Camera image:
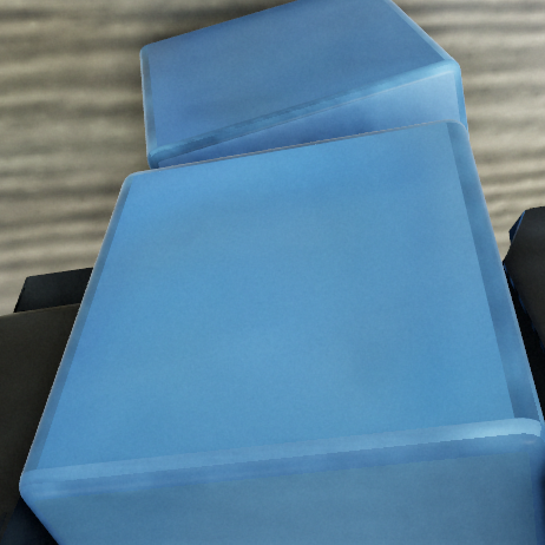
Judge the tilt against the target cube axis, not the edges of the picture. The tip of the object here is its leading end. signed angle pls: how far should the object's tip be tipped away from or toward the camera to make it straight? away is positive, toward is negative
+2.6°
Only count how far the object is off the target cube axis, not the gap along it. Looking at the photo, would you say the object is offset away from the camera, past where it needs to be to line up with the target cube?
No
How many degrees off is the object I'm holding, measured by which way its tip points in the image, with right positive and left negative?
14.9°
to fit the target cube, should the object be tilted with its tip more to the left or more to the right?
left
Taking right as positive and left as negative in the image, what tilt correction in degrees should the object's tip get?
-14.9°
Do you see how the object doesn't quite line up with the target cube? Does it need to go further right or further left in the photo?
It needs to go further right.
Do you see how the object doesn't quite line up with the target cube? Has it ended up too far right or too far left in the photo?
It's ended up too far left.
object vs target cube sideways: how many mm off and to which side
3 mm, left
